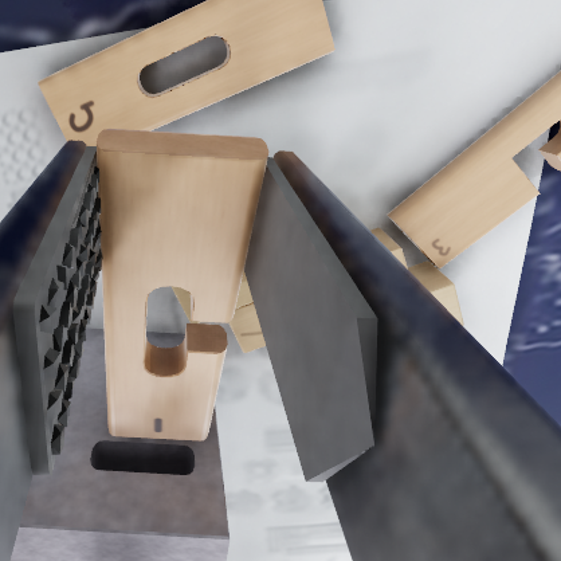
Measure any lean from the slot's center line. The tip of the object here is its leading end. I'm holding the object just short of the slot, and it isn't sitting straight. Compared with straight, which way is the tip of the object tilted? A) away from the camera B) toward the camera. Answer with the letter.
A
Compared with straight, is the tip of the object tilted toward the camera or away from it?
The tip is tilted 15° away from the camera.
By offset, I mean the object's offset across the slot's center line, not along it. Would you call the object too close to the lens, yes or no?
No
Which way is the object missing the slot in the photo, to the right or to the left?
It's missing it to the right.
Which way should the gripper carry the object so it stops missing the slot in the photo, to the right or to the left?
It should carry it to the left.
